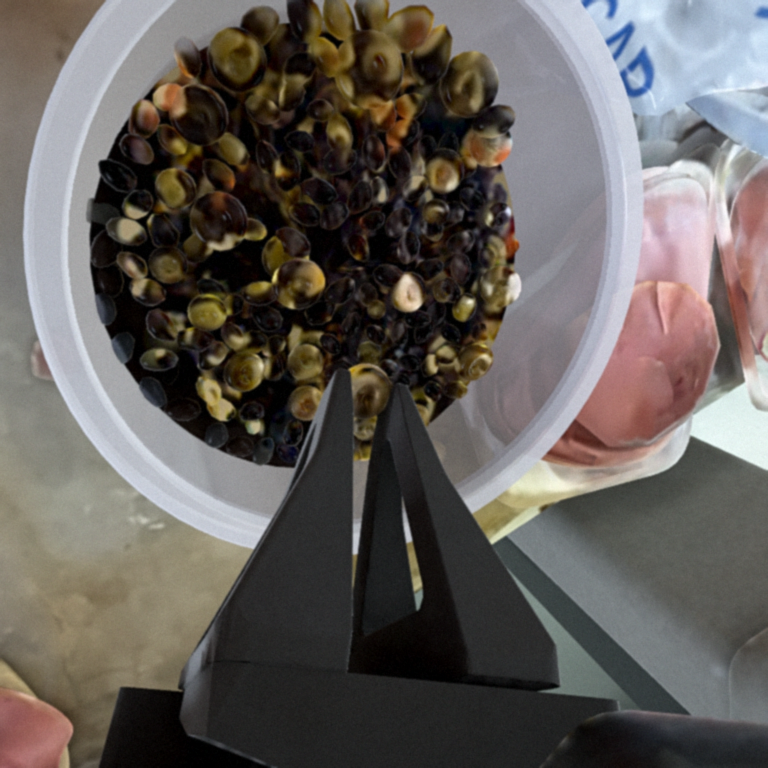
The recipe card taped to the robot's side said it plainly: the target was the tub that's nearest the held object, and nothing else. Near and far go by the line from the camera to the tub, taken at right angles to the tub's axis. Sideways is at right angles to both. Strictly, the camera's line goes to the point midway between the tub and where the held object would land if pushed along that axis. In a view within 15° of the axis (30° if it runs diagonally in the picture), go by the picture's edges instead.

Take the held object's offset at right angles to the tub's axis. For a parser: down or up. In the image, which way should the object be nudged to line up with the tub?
up
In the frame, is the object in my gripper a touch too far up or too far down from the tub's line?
down
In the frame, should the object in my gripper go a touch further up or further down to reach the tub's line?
up
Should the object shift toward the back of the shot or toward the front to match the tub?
Toward the back
